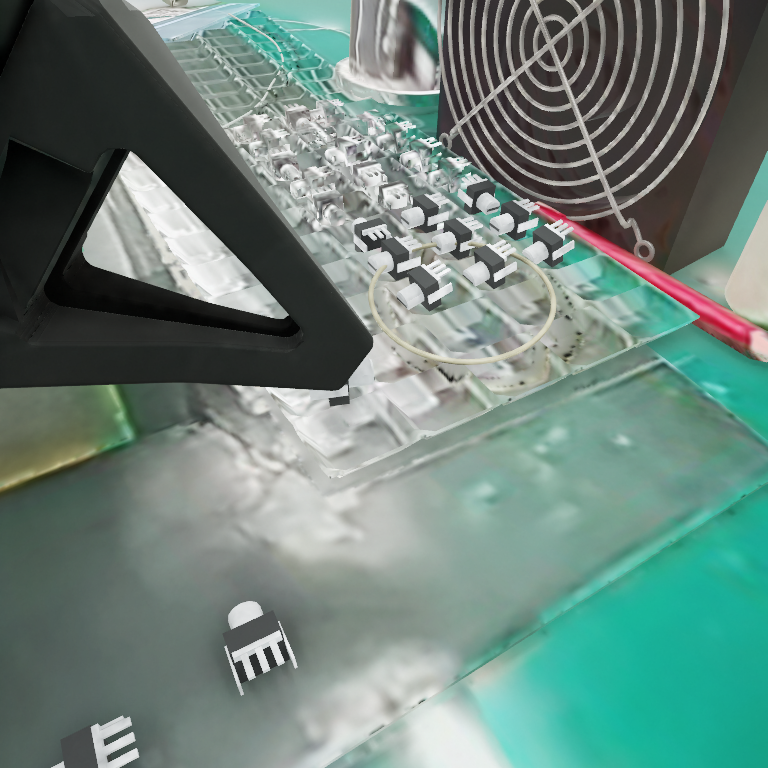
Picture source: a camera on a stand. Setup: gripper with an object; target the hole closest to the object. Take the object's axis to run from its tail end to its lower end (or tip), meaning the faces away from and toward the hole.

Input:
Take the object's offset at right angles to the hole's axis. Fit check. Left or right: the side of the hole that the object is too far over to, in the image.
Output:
Left
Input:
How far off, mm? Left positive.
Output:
4.2 mm
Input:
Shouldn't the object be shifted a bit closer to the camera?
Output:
Yes
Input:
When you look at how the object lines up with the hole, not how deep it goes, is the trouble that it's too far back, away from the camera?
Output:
Yes
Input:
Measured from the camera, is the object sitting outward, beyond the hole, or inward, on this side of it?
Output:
Outward
